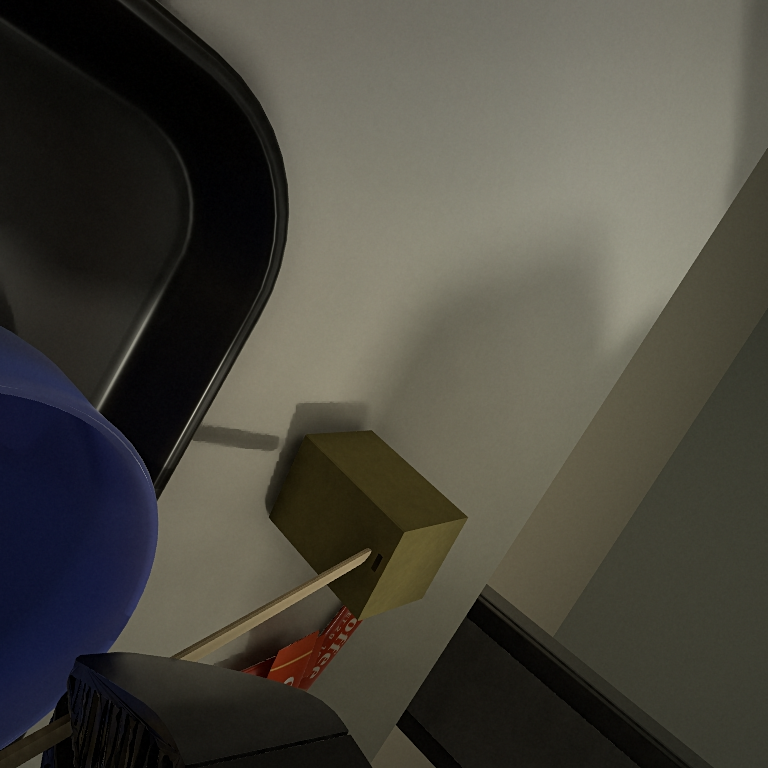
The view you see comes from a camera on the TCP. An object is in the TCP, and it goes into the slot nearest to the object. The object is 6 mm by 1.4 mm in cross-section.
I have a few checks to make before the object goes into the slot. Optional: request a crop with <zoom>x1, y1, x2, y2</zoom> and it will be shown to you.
<zoom>270, 470, 400, 600</zoom>
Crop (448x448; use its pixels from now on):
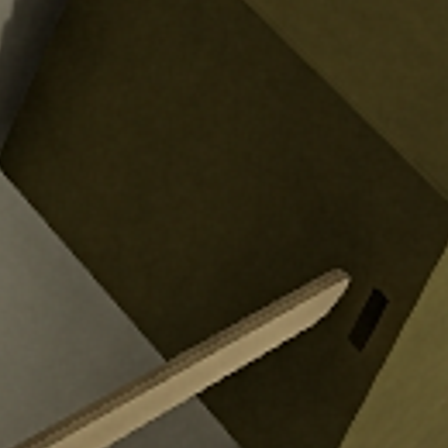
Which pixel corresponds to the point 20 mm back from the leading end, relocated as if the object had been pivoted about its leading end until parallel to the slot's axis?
(183, 328)
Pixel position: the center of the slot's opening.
(368, 319)
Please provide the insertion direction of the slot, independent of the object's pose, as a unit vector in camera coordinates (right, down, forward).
[0.65, 0.01, 0.76]
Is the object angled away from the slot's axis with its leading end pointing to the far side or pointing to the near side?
far side
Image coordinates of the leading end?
(336, 289)
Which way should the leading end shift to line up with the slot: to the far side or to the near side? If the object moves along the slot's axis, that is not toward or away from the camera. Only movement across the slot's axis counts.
near side
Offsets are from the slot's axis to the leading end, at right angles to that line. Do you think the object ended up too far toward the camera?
No
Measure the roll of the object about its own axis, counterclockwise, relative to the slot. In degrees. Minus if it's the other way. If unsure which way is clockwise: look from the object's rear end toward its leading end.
-4.5
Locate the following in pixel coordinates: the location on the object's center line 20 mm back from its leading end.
(239, 345)
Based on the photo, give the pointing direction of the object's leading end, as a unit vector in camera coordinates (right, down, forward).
[0.40, -0.02, 0.92]
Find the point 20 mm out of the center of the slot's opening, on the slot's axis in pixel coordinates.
(217, 360)
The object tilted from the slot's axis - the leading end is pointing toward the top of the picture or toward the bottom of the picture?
up
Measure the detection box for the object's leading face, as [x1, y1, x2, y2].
[316, 264, 356, 314]
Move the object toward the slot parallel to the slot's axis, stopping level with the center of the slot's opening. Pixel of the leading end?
(351, 285)
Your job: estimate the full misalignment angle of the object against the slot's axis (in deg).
17.5°
